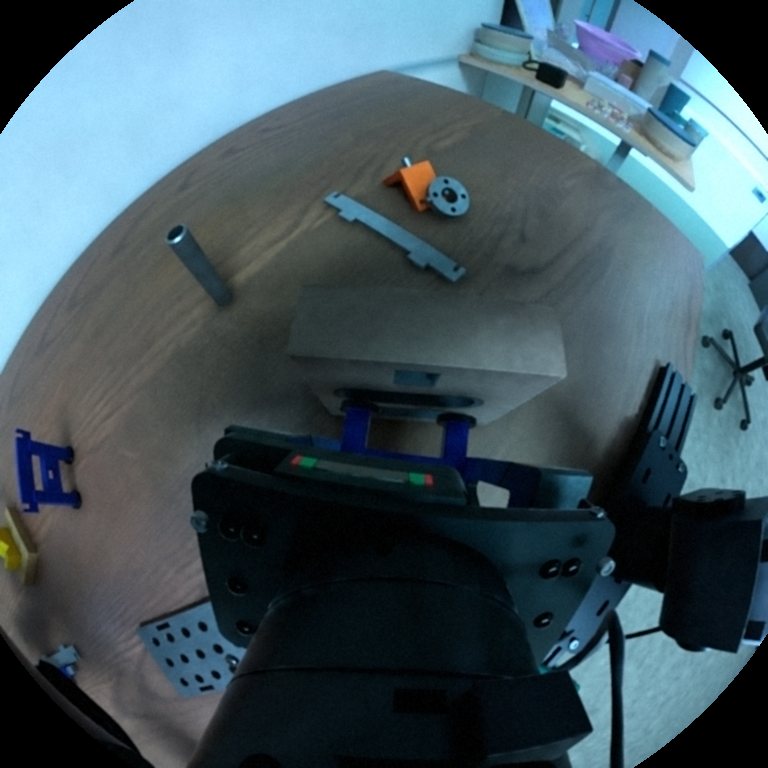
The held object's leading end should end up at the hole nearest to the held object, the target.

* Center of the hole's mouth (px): [409, 399]
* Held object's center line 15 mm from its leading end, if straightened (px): [407, 439]
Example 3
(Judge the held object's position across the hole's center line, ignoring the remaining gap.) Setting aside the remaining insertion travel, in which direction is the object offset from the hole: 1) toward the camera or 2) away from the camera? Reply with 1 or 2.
1
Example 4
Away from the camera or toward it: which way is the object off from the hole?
toward
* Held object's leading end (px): [408, 411]
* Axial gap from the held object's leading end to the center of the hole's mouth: 10 mm
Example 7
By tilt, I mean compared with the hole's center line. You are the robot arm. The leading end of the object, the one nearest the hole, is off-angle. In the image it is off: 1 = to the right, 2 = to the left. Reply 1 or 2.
1
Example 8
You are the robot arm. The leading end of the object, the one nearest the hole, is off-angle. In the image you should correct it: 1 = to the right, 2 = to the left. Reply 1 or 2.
2
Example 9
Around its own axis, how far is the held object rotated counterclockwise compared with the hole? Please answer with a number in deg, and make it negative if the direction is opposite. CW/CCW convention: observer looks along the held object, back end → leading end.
0
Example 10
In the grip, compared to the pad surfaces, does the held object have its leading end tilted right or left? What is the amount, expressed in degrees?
0°
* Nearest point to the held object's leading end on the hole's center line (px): [408, 416]
